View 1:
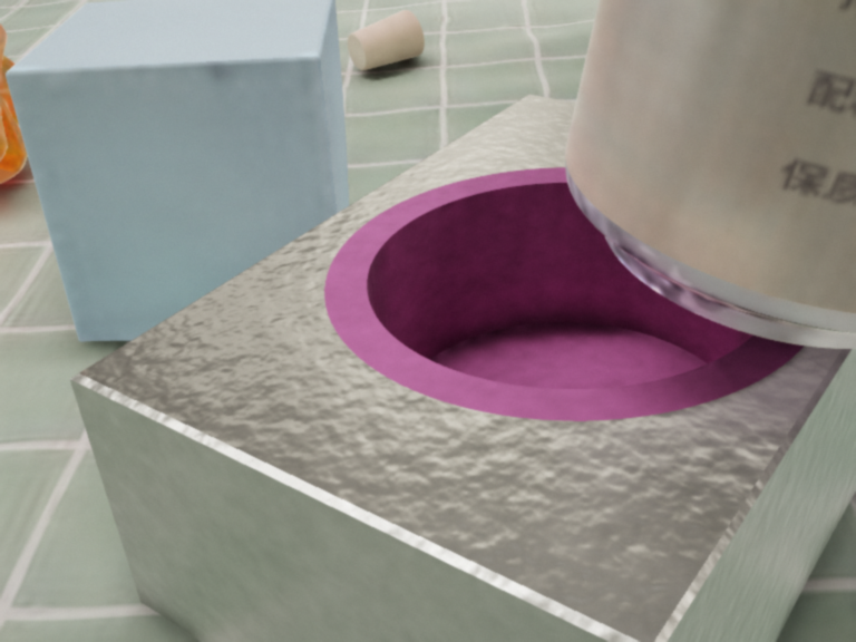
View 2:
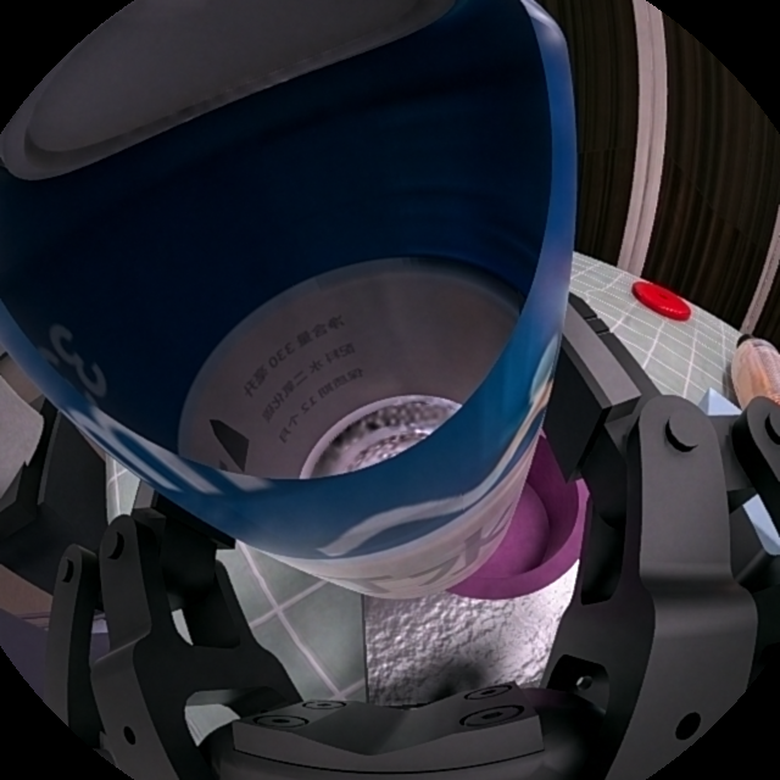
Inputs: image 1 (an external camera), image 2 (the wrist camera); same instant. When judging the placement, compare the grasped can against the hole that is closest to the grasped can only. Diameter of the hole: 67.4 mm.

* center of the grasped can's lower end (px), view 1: (761, 254)
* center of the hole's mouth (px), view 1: (566, 268)
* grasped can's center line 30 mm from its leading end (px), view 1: (831, 63)
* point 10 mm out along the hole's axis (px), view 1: (567, 215)
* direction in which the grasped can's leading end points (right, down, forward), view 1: [-0.13, 0.82, 0.55]
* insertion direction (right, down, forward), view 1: [0.07, 0.84, 0.54]
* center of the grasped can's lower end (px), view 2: (406, 497)
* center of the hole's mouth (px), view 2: (491, 485)
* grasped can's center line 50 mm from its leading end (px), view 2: (359, 393)
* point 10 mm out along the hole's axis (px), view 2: (497, 469)
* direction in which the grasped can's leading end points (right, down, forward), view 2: [0.22, 0.65, 0.73]
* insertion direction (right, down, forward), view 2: [0.05, 0.75, 0.66]
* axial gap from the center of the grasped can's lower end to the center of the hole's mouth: 8.4 mm
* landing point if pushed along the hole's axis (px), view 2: (406, 509)
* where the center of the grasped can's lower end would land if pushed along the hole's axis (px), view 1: (755, 302)

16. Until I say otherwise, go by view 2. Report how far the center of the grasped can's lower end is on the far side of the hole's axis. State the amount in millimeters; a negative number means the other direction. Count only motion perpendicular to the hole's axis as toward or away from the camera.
-15.4

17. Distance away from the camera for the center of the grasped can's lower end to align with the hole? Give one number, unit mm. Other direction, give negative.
15.4

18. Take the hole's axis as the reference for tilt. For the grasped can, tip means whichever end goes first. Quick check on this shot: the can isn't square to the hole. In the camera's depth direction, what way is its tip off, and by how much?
Away from the camera, 9°

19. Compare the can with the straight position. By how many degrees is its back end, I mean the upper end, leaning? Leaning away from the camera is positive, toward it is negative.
-9°

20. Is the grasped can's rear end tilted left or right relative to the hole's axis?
left

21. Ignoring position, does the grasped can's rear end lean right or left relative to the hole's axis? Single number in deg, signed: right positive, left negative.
-7

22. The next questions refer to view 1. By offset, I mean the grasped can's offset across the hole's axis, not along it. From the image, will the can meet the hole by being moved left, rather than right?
Yes

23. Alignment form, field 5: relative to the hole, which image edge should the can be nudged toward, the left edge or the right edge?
Left edge
